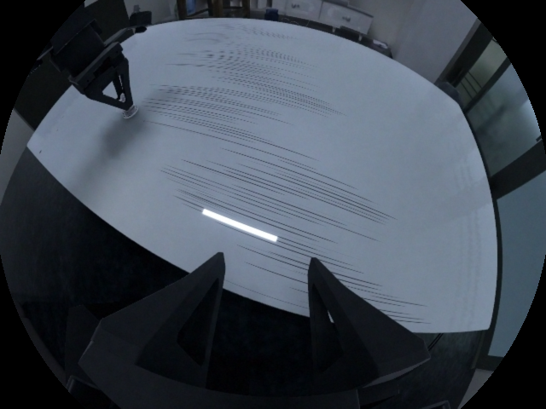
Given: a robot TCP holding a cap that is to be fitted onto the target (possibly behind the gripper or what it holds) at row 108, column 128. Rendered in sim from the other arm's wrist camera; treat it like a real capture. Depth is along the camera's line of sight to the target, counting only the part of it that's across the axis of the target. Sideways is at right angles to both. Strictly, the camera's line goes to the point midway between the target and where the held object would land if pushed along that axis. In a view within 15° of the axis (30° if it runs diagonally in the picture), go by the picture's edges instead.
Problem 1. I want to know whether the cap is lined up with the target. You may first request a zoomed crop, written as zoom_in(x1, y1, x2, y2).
zoom_in(70, 60, 170, 160)
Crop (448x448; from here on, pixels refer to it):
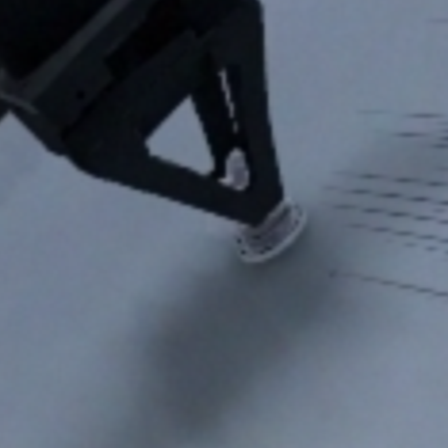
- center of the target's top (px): (262, 219)
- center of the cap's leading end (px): (245, 215)
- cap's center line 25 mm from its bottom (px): (235, 150)
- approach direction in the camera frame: [-0.07, 0.35, 0.93]
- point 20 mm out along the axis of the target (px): (239, 181)
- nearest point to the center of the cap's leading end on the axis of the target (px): (246, 193)
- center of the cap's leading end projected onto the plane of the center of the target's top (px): (262, 241)
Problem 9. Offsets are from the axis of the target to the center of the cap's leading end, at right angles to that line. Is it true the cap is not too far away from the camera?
Yes
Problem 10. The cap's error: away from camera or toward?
Toward the camera.
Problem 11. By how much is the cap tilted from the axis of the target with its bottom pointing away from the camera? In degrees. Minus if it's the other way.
-8
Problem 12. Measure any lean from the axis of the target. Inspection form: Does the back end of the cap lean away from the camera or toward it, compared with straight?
The back end leans 8° away from the camera.
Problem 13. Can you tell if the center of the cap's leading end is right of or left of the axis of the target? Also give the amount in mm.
left, 4 mm
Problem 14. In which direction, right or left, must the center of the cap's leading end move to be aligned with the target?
right
